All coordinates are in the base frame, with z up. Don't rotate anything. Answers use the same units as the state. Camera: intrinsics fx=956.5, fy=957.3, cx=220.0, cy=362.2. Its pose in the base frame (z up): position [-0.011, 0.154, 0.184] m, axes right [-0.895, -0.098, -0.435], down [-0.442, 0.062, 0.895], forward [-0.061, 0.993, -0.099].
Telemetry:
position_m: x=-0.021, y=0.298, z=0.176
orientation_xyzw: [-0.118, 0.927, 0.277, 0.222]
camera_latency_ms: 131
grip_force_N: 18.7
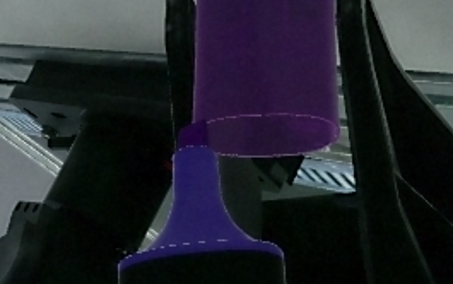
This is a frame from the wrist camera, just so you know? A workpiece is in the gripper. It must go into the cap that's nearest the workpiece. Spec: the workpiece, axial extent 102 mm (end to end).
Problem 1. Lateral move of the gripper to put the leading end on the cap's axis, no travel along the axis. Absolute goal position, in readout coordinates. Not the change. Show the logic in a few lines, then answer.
Now at x=-0.021, y=0.298, z=0.176
Move by x=-0.013, y=0.007, z=-0.004
x: -0.021 - 0.013 = -0.034
y: 0.298 + 0.007 = 0.305
z: 0.176 - 0.004 = 0.172
=> x=-0.034, y=0.305, z=0.172

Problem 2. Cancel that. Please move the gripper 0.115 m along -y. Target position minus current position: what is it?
x=0.000, y=-0.115, z=0.000

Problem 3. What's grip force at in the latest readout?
18.7 N
